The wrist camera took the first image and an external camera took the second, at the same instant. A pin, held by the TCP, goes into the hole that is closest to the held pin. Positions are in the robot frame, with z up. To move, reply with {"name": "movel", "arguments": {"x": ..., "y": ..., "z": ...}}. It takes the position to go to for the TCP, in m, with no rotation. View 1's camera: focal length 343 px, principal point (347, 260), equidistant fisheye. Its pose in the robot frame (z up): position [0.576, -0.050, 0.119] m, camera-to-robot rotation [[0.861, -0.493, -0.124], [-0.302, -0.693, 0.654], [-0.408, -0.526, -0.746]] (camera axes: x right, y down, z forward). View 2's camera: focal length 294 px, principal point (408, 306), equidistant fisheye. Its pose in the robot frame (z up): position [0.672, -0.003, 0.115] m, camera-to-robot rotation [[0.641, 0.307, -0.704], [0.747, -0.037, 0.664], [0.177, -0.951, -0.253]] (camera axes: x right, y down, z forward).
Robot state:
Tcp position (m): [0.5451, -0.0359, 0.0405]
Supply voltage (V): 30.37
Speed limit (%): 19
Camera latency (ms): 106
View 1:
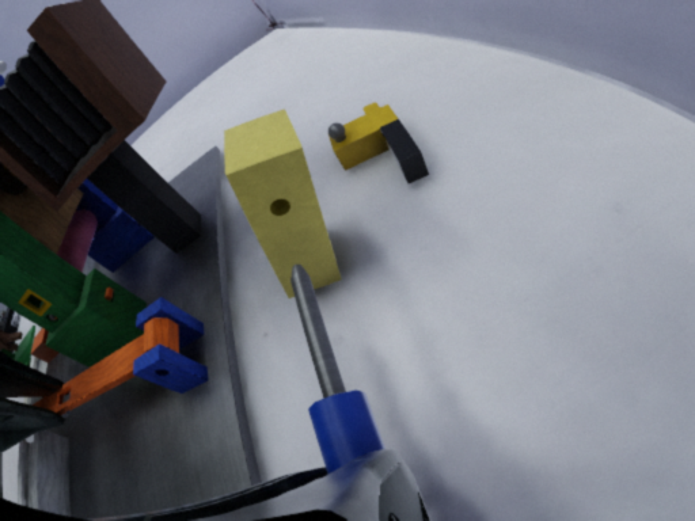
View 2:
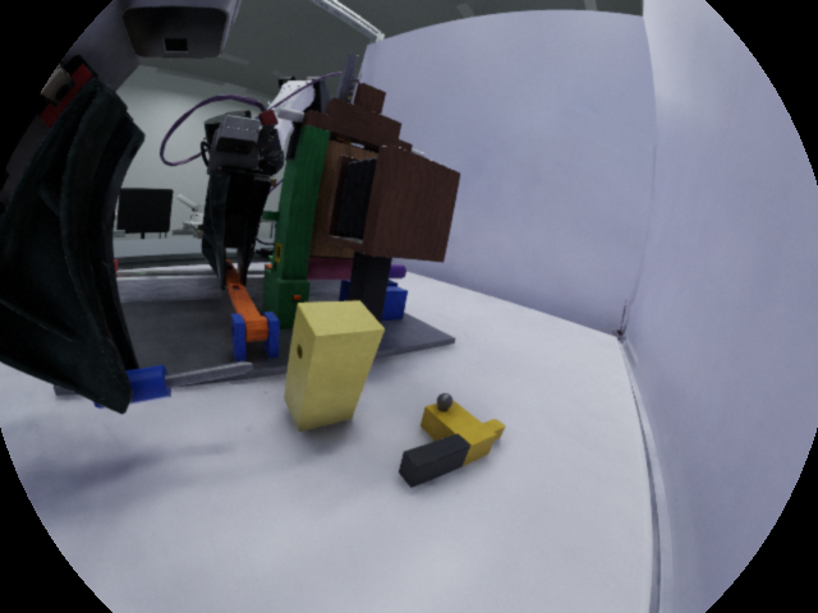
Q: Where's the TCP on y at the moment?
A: -0.0359
